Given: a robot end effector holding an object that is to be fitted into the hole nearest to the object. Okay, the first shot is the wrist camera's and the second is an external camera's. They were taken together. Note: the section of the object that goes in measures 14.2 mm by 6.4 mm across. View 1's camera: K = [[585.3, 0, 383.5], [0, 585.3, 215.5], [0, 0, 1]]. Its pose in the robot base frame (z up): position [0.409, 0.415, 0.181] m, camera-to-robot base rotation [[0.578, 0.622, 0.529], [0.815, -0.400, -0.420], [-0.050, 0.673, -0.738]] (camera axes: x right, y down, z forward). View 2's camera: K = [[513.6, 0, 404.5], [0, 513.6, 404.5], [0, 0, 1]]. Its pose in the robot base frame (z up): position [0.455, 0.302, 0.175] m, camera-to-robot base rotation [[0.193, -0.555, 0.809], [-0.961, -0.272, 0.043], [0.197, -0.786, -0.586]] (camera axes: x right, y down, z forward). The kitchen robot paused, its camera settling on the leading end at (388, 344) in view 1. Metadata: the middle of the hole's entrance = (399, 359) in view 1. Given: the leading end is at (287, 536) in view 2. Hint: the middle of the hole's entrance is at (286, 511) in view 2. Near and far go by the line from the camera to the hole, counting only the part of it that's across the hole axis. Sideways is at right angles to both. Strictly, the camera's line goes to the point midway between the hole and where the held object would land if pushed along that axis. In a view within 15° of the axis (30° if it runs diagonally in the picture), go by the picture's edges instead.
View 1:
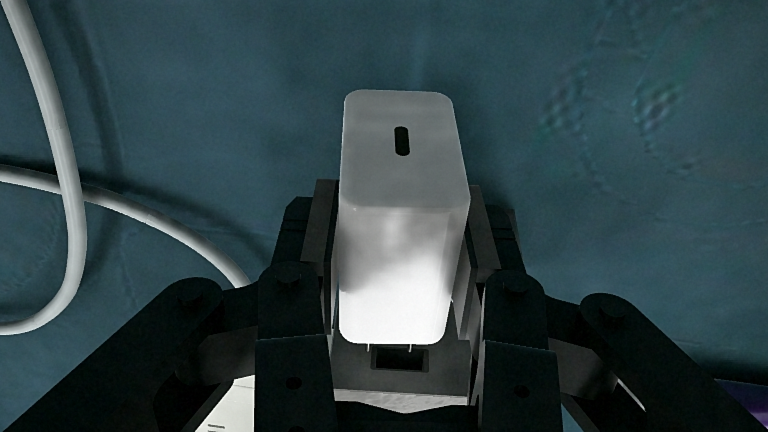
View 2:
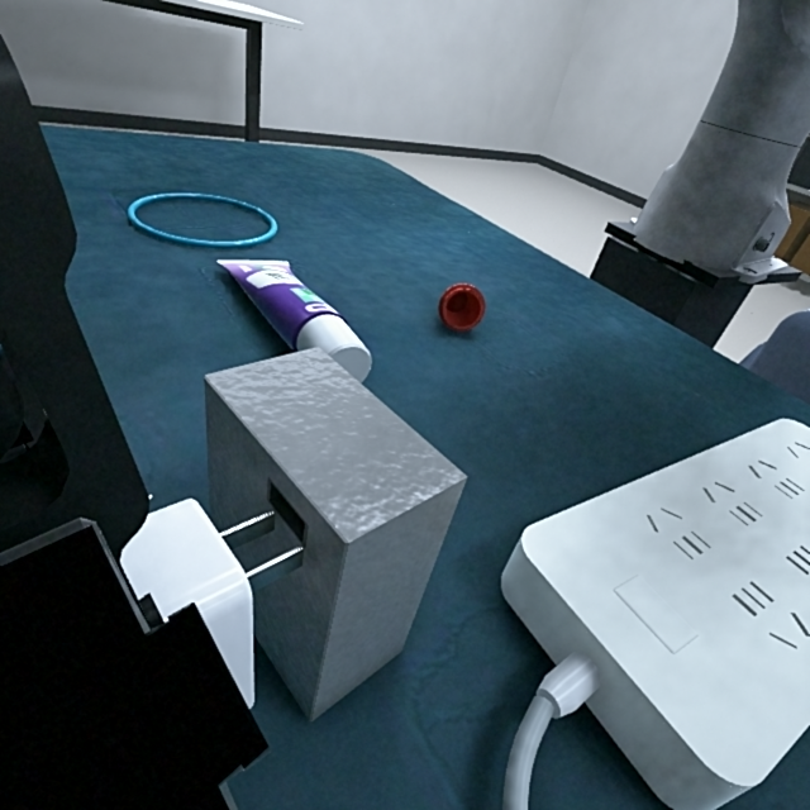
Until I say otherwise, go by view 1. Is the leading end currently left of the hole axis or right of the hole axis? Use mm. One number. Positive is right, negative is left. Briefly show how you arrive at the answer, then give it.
Leading end at (388, 344), hole at (399, 359)
Gap along the axis ≈ 1.6 mm
Pushed straight in, it lands at (388, 347)
Its miss has a component of 12.6 px left
Scale that way ≈ 3.27 px/mm
Offset = 12.6 / 3.27 = 3.9 mm
So: -3.9
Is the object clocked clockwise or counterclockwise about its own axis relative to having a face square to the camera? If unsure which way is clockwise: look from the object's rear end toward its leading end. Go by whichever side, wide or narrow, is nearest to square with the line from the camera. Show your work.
Across its leading end, its midline runs from (365, 343) to (411, 344)
Square to the camera, that would run from (365, 341) to (411, 346)
So it's rolled about 6° counterclockwise
So: counterclockwise
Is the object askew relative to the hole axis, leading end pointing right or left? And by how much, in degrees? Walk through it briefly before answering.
Leading end at (388, 344)
50 mm back along its center line: (399, 225)
If it were straight, that would be at (395, 225)
The difference has a component of 3.9 px right
At about 4.02 px/mm, that's 3.9 / 4.02 = 1.0 mm
Its rear end leans asin(1.0 / 50) = 1° that way, so its leading end points left
So: left, 1°
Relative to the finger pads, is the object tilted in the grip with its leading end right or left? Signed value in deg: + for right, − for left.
0
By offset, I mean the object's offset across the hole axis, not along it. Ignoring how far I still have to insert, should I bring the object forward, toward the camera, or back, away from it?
I should bring it forward.
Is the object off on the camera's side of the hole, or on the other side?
the other side
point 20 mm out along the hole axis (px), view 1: (403, 318)
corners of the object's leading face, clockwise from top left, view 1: (365, 335), (410, 335), (411, 353), (365, 352)
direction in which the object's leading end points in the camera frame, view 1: [-0.05, 0.74, 0.67]
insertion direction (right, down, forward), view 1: [-0.03, 0.74, 0.67]
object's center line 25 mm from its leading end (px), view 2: (179, 589)
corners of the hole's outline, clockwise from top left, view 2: (270, 481), (305, 523), (302, 543), (269, 501)
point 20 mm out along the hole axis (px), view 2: (202, 550)
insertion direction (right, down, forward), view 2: [0.73, -0.28, 0.62]
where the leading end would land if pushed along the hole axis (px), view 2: (293, 533)
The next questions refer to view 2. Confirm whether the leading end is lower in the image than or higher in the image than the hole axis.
lower
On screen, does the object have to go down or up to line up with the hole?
Up
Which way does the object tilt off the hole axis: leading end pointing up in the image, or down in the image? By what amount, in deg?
down, 1°
